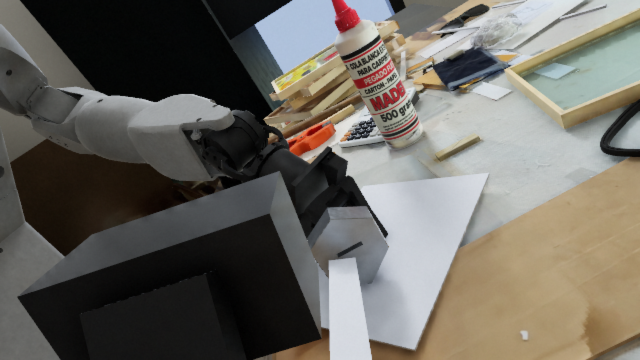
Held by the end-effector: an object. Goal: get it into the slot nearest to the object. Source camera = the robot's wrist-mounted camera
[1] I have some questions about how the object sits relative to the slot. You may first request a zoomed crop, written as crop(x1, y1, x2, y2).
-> crop(280, 230, 400, 350)
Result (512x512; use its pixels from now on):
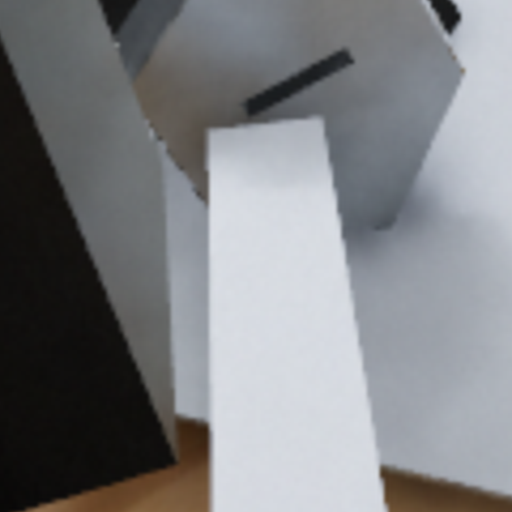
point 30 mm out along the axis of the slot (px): [325, 168]
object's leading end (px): [265, 128]
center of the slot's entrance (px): [297, 83]
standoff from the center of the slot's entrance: 13 mm
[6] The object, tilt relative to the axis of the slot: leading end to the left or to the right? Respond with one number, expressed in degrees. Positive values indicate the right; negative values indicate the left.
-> +5
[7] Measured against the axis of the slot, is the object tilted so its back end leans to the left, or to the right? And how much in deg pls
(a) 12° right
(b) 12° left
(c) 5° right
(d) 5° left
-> d
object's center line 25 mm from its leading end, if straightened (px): [287, 205]
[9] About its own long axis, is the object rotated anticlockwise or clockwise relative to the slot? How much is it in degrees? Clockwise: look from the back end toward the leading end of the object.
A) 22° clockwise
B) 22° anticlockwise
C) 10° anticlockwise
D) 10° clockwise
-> A
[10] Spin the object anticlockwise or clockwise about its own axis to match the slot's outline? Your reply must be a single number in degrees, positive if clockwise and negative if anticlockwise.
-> -22
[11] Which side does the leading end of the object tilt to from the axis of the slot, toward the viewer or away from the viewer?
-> away
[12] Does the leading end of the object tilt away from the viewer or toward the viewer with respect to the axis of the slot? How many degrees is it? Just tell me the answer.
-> away, 11°
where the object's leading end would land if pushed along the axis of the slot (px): [255, 92]
